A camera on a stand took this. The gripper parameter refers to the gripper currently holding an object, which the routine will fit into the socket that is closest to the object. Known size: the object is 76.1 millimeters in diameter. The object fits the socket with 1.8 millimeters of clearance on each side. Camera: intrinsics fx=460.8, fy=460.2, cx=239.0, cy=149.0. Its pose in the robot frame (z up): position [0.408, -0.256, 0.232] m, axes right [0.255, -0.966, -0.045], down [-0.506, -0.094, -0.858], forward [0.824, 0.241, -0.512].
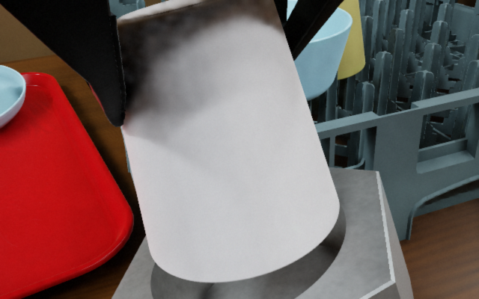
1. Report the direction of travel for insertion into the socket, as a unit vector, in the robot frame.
[0.00, -0.33, -0.94]
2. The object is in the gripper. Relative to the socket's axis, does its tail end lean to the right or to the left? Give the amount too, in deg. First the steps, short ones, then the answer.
Leading end at [242, 218]
50 mm back along its center line: [210, 100]
If it were straight, that would be at [192, 107]
The difference has a component of 19.8 px to the right
At about 2.82 px/mm, that's 19.8 / 2.82 = 7.0 mm
Its tail end leans asin(7.0 / 50) = 8° that way, so its leading end points to the left
Answer: 8 degrees right
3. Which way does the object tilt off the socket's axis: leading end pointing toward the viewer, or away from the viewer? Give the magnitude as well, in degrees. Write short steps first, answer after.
Leading end at [242, 218]
50 mm back along its center line: [210, 100]
If it were straight, that would be at [192, 107]
The difference has a component of 0.1 px away from the viewer
At about 0.83 px/mm, that's 0.1 / 0.83 = 0.1 mm
Its tail end leans asin(0.1 / 50) = 0° that way
Answer: 0 degrees
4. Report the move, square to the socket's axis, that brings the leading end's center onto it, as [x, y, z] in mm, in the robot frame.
[-7.5, -0.4, 0.1]
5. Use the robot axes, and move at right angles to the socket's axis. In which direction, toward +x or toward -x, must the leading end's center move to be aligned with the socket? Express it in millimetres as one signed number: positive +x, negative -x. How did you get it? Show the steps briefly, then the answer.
Move to the right ≈ -3.4 mm, along [0.50, -0.82, 0.29]
Move away from the viewer ≈ -6.7 mm, along [0.87, 0.47, -0.16]
x: -3.4 × 0.5 + -6.7 × 0.87 = -7.5 mm
Answer: -7.5
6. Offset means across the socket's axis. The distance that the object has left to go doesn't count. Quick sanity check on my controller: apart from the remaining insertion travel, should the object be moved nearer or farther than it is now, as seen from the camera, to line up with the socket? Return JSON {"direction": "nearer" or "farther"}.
{"direction": "nearer"}
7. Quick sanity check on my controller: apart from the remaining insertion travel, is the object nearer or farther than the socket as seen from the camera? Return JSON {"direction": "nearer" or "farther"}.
{"direction": "farther"}
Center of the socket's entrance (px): [244, 242]
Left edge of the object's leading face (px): [149, 249]
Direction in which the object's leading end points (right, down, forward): [0.23, 0.89, 0.39]
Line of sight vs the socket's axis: 56 degrees
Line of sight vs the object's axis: 59 degrees
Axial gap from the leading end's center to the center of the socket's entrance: 6.2 mm
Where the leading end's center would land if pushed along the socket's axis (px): [248, 230]
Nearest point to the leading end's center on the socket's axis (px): [238, 230]
